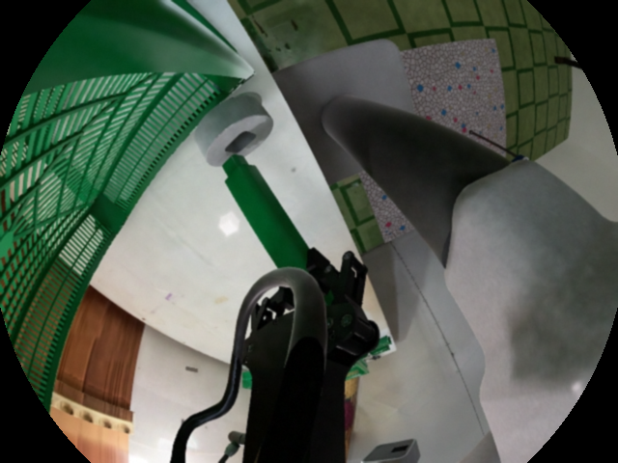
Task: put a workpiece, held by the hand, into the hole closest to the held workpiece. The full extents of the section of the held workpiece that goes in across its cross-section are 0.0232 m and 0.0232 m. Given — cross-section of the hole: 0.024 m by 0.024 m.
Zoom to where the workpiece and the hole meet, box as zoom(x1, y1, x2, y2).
zoom(140, 120, 300, 280)
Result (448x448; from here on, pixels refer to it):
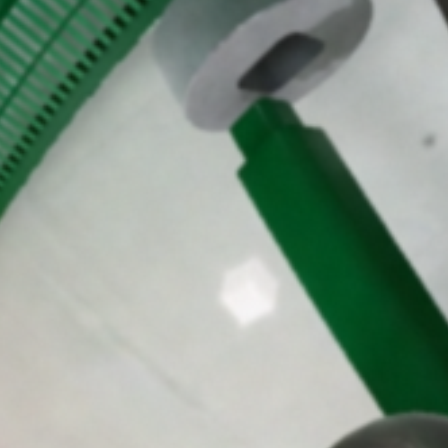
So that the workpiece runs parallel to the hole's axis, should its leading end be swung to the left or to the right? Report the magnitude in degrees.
1° left
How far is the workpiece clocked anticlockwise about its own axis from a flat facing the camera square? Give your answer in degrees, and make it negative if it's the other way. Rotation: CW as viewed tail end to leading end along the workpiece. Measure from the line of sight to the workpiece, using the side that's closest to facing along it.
29
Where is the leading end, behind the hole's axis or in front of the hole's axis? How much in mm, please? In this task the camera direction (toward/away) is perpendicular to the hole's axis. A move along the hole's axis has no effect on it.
4 mm behind
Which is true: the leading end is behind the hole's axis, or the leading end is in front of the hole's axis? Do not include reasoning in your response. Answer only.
behind
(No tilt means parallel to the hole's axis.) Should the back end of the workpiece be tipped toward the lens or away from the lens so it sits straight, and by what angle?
Away from the lens, 5°
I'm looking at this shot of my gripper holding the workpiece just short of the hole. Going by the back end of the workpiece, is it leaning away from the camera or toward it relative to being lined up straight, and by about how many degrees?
Toward the camera, 5°
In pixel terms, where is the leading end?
(259, 115)
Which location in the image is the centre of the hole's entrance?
(282, 64)
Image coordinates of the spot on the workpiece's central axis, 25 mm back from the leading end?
(299, 182)
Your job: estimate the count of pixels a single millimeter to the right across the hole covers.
3.5
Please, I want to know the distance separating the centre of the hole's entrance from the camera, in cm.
18.3 cm
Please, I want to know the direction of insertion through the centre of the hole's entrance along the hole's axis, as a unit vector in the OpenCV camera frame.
[-0.56, -0.82, -0.06]
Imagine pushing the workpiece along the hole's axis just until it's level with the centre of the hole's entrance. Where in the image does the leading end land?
(246, 96)
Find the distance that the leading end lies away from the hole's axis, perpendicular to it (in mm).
14
